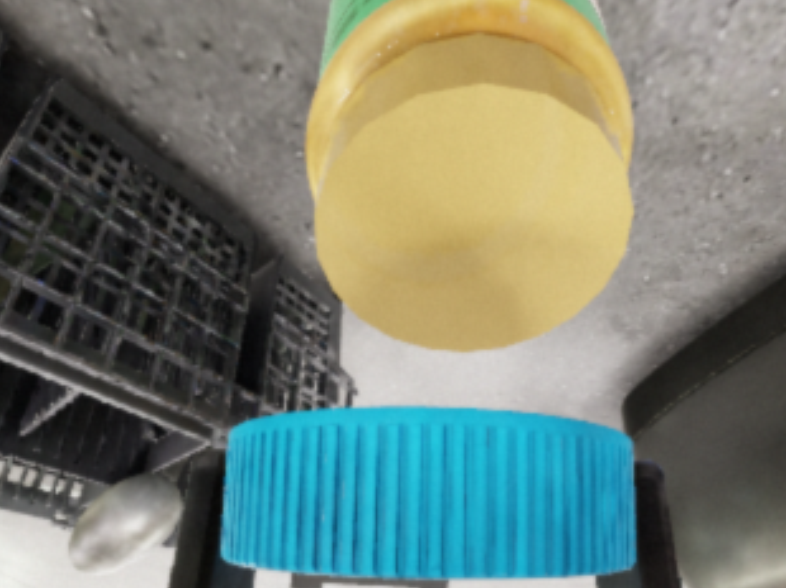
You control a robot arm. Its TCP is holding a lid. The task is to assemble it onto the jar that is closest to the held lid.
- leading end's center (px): (431, 448)
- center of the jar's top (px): (471, 254)
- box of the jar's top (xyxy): [312, 84, 631, 352]
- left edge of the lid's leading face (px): (247, 445)
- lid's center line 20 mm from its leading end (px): (429, 554)
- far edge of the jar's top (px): (469, 352)
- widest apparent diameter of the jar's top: 318 px
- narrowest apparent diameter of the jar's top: 263 px
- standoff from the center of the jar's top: 43.6 mm
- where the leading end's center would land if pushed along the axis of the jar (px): (430, 278)
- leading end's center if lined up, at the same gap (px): (480, 430)

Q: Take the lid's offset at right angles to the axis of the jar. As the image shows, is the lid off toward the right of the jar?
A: No

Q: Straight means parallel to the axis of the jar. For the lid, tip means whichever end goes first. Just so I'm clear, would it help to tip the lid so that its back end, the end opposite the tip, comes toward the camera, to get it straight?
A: Yes

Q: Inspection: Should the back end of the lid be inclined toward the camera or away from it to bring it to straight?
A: The back end should be inclined 19.3° toward the camera.

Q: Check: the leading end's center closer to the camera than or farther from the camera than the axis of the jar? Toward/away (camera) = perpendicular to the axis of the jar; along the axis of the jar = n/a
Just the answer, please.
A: farther
